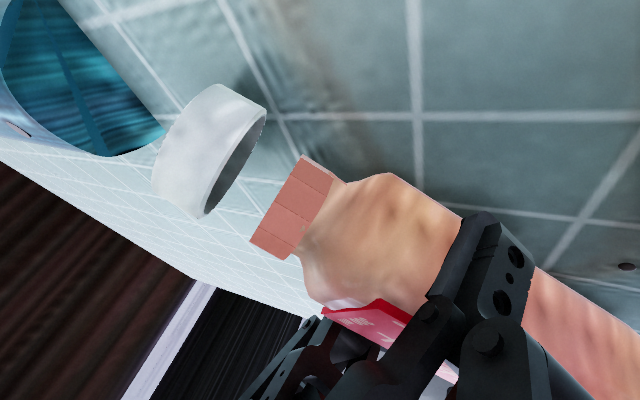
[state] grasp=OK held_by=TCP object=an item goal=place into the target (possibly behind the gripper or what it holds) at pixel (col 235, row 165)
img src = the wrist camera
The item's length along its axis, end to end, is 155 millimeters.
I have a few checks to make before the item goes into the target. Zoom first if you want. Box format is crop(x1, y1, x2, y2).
crop(150, 10, 540, 400)
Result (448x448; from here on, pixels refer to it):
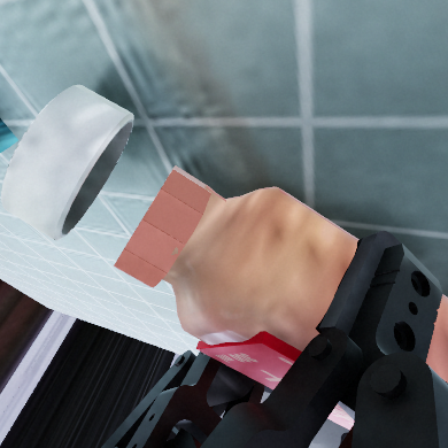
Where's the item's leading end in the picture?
(143,215)
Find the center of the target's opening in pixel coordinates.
(98,178)
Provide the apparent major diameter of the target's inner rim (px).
131 px
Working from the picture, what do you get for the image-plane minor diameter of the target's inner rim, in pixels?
20 px
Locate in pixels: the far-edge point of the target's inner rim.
(105,183)
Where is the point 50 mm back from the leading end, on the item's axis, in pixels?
(275,292)
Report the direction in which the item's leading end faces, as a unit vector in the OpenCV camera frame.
[-0.84, -0.51, -0.15]
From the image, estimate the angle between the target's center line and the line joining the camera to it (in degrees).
82°
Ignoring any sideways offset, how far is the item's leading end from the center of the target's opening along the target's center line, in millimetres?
17 mm
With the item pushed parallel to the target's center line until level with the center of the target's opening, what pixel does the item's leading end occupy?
(95,187)
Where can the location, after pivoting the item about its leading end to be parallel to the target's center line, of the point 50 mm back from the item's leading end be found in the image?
(274,290)
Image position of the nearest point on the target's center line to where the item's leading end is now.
(148,207)
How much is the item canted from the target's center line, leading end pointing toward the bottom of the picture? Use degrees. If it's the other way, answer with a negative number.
-1
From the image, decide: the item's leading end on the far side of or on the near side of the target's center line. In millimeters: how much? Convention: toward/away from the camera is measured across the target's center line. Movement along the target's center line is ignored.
Hard to tell from this view: probably between 3 mm to the near side and 8 mm to the far side. I'd look again from closer, or from another side.
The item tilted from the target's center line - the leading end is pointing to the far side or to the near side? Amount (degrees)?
Far side, 1°
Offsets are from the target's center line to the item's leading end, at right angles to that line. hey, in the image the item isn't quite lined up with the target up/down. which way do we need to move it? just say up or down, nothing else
up
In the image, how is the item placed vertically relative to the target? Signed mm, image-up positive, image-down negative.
-3 mm
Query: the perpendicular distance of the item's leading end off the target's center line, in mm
4 mm
